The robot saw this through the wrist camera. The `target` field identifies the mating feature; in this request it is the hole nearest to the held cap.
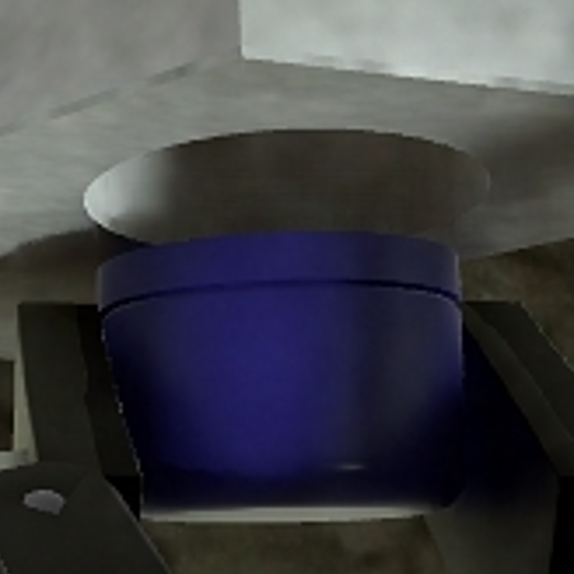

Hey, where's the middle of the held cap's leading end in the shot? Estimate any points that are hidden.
[274, 267]
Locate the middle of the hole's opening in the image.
[283, 197]
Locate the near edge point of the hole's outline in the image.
[281, 129]
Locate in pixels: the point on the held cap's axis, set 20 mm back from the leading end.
[284, 492]
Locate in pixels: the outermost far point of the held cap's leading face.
[276, 297]
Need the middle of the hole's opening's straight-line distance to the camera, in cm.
15.7 cm
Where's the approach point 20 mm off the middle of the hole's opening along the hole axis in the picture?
[294, 432]
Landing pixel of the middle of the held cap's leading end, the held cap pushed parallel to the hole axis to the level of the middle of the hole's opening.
[272, 234]
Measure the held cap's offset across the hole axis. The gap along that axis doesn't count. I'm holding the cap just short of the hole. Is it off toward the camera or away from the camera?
It's off away from the camera.
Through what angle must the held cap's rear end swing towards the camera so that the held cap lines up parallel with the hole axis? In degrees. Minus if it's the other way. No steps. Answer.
5
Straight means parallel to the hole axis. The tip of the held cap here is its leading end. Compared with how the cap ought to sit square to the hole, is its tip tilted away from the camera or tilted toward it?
Toward it
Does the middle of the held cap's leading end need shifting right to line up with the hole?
Yes
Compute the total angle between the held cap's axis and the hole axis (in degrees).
5 degrees
